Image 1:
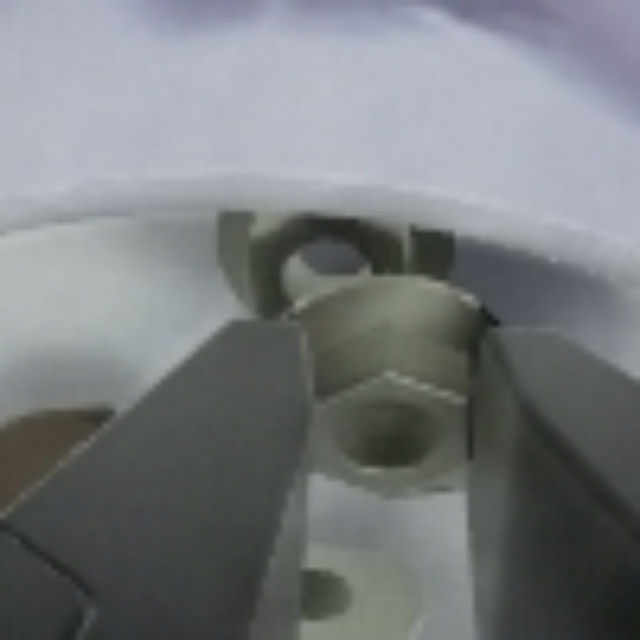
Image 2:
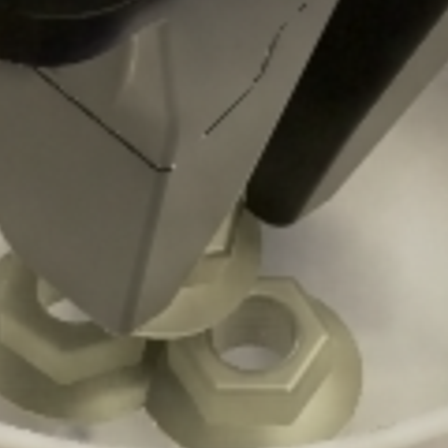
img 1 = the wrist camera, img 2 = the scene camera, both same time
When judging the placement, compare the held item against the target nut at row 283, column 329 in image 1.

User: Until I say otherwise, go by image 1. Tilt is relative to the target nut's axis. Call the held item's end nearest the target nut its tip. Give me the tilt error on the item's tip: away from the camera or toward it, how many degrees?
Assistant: Toward the camera, 12°
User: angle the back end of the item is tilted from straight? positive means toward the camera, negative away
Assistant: -12°
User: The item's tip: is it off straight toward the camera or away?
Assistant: Toward, by 12°.
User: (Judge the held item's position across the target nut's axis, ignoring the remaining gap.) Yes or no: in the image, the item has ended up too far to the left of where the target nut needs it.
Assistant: No
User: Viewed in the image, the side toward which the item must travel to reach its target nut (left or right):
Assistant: Left
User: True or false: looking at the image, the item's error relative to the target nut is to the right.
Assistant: True
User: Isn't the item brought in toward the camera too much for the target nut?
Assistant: No
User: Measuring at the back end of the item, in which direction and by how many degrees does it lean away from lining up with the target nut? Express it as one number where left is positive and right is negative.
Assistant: -7°
